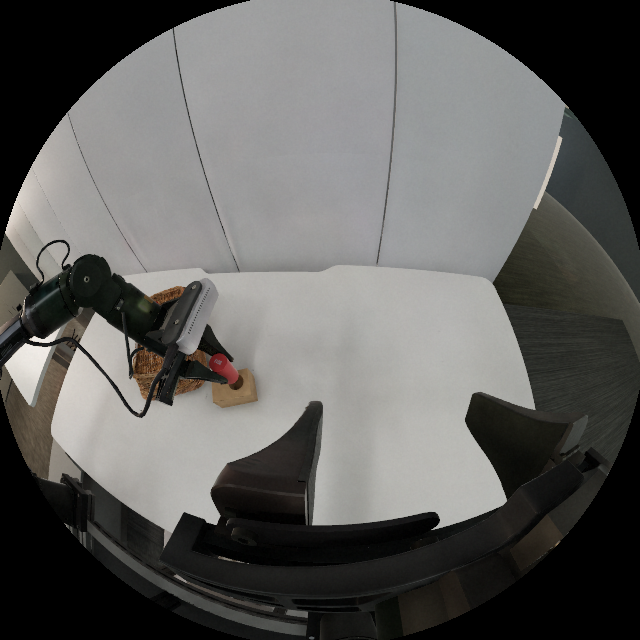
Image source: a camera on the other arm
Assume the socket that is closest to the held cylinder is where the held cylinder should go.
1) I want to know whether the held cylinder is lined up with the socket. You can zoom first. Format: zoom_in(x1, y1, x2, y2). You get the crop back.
zoom_in(190, 330, 290, 430)
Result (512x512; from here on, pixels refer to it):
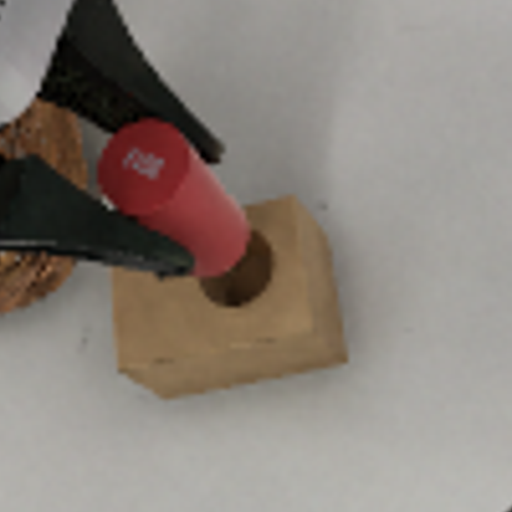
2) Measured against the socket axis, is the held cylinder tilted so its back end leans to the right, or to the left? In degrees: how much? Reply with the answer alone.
Right, 5°
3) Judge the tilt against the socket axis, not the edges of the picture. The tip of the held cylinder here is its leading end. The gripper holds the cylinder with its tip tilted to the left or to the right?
The tip is tilted to the left.
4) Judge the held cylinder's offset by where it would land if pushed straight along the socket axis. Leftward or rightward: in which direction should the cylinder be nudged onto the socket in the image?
Leftward
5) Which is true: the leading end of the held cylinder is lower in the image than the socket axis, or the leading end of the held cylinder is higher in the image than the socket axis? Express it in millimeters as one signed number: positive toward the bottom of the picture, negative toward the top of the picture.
2.6
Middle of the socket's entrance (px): (235, 266)
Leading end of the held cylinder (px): (207, 236)
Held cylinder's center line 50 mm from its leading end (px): (154, 175)
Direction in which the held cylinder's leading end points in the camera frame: [-0.04, 0.56, 0.83]
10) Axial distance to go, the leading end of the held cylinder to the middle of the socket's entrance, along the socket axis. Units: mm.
Can't tell exactly at this size: roughly 6 to 49 mm. A closer look would help.
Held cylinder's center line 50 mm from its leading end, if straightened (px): (142, 171)
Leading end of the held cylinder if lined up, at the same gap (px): (195, 228)
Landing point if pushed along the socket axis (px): (247, 274)
